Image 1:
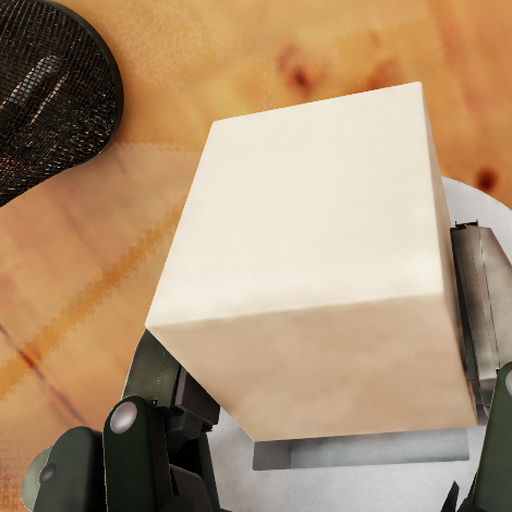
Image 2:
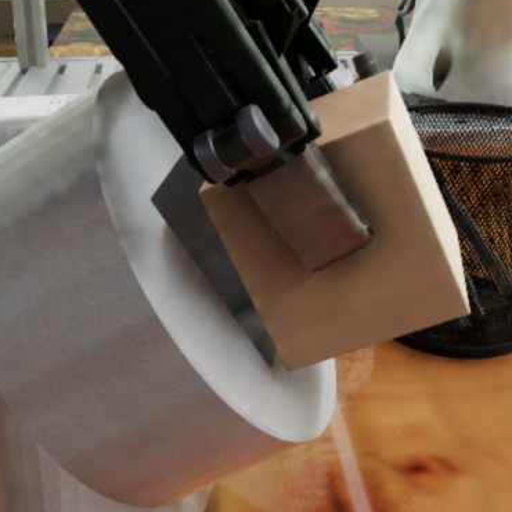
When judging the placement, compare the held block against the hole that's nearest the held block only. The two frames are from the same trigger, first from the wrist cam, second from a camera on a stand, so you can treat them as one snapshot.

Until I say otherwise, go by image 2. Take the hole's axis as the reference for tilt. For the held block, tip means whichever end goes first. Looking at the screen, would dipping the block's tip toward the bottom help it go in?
Yes
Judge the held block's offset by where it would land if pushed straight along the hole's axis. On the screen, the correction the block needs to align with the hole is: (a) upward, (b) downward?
(a) upward
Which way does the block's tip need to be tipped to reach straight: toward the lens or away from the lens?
Away from the lens, by 3.1°.
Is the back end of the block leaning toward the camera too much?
No
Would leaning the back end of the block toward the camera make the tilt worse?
No
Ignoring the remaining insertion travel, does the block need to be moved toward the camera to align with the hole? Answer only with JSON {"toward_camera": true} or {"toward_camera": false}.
{"toward_camera": false}
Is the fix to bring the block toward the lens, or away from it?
Away from the lens, 3.6 mm.
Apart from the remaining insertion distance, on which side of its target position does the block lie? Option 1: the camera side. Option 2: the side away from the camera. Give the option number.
1
